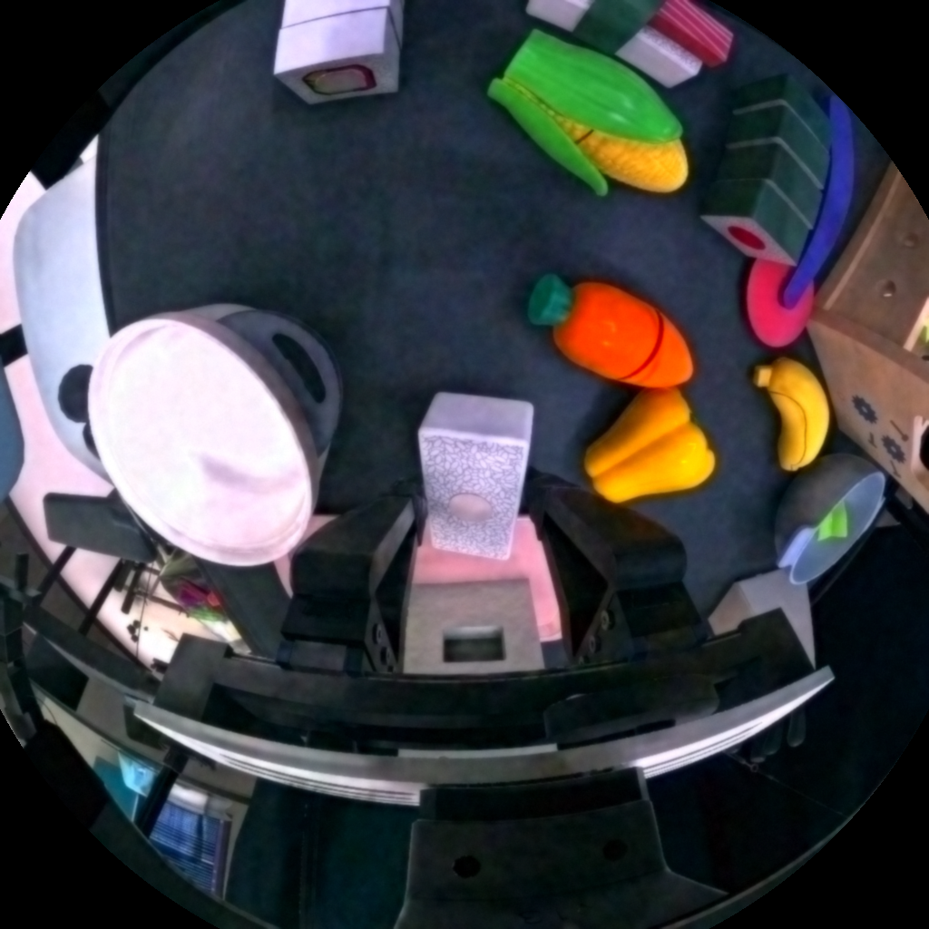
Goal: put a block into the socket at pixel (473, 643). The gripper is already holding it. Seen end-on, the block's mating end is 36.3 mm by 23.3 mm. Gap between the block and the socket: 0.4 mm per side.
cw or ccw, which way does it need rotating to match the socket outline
ccw
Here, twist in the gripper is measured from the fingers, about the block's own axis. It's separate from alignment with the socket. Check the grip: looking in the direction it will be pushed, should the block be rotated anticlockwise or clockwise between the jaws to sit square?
It should be rotated anticlockwise between the jaws.
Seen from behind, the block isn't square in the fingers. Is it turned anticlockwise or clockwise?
clockwise
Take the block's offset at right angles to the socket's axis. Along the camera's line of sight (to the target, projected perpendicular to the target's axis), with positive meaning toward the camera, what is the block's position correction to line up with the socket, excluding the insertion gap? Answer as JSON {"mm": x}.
{"mm": 18.6}
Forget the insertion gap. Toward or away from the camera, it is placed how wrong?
Too far away from the camera
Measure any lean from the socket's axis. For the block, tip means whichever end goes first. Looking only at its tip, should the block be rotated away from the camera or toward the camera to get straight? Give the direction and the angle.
Toward the camera, 10°
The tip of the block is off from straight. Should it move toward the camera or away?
toward
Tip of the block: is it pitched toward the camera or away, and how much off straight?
Away, 10°
